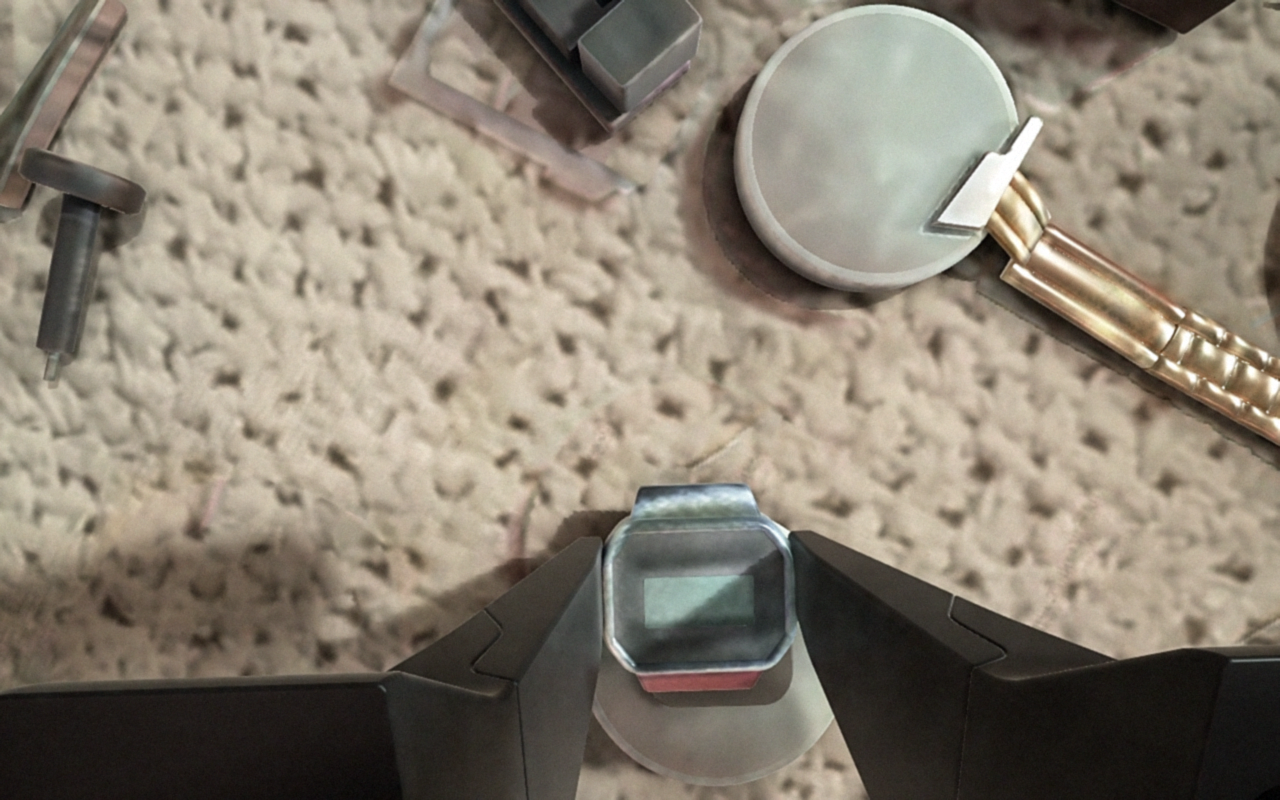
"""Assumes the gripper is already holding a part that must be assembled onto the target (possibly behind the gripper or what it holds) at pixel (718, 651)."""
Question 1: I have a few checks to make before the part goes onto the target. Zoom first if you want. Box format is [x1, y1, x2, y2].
[470, 340, 920, 790]
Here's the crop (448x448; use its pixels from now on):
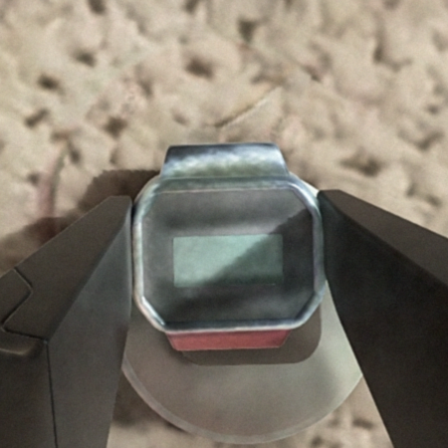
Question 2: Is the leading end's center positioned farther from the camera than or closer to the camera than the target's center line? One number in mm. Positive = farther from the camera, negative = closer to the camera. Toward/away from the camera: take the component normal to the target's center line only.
-16.9
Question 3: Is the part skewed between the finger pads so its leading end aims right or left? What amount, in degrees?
Left, 0.4 degrees
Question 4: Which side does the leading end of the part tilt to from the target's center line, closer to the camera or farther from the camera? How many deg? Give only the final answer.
Closer, 0.5 degrees
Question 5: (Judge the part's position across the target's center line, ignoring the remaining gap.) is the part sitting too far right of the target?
no
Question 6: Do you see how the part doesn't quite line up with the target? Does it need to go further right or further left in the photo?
It needs to go further right.
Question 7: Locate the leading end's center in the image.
[224, 242]
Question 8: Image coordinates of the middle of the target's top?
[247, 310]
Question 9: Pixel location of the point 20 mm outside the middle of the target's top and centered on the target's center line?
[263, 364]
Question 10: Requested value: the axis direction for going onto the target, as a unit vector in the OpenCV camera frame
[0.01, -0.01, 1.00]
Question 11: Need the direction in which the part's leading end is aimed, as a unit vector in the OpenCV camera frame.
[0.00, -0.02, 1.00]
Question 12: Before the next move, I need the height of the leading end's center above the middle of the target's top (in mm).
7.0 mm
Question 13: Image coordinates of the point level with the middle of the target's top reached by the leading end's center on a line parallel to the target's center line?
[221, 231]
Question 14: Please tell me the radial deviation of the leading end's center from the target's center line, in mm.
16.9 mm
